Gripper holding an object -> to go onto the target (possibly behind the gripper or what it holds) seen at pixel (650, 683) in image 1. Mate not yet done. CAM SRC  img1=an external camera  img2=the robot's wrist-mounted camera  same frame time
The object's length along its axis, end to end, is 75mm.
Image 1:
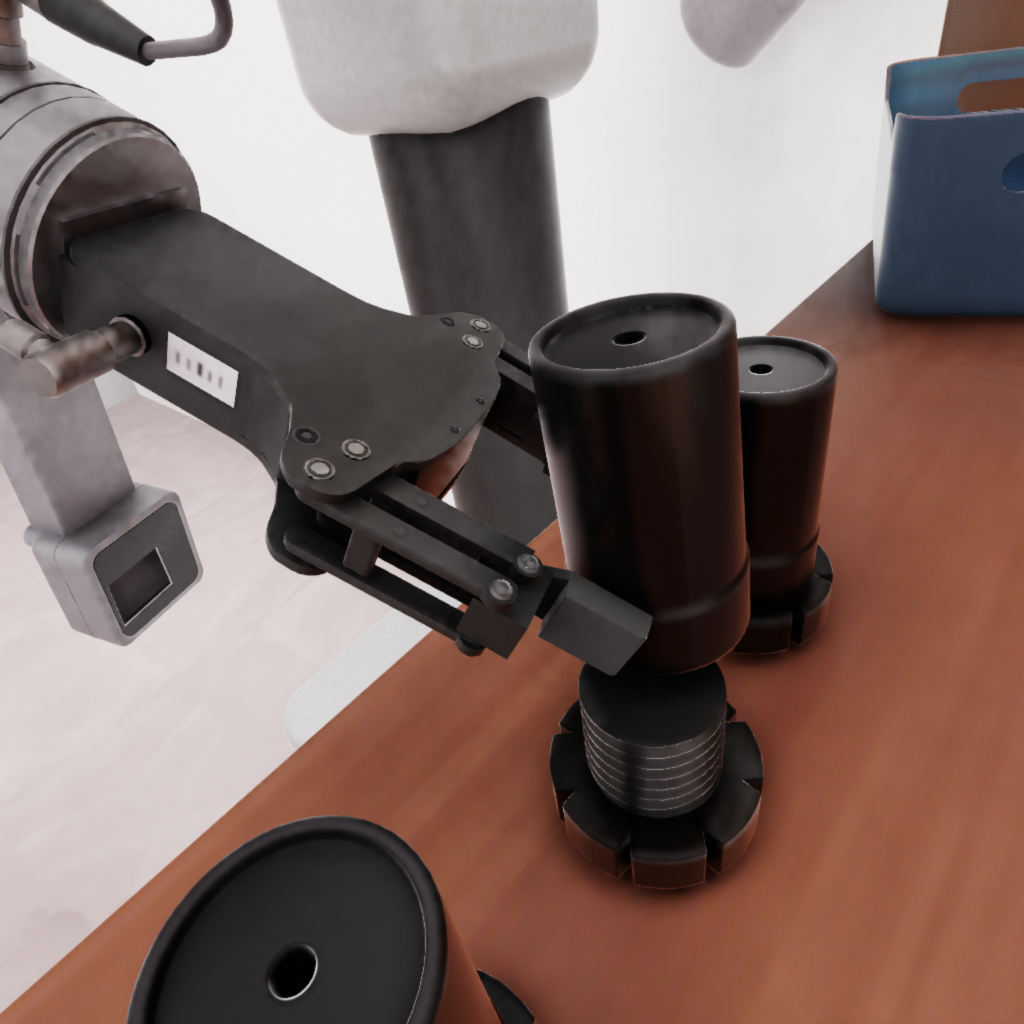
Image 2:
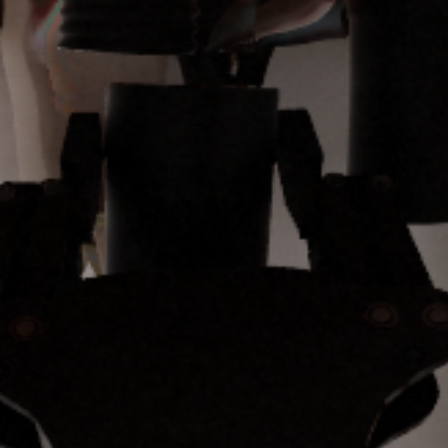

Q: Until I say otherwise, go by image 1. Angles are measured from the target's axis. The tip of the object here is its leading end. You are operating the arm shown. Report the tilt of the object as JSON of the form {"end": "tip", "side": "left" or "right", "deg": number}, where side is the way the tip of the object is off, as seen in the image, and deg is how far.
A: {"end": "tip", "side": "right", "deg": 4}

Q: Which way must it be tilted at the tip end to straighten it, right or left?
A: left

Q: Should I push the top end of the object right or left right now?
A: Right

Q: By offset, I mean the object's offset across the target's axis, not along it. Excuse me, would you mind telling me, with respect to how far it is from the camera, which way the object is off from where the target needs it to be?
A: Too far from the camera

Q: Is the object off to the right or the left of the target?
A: It's off to the right.
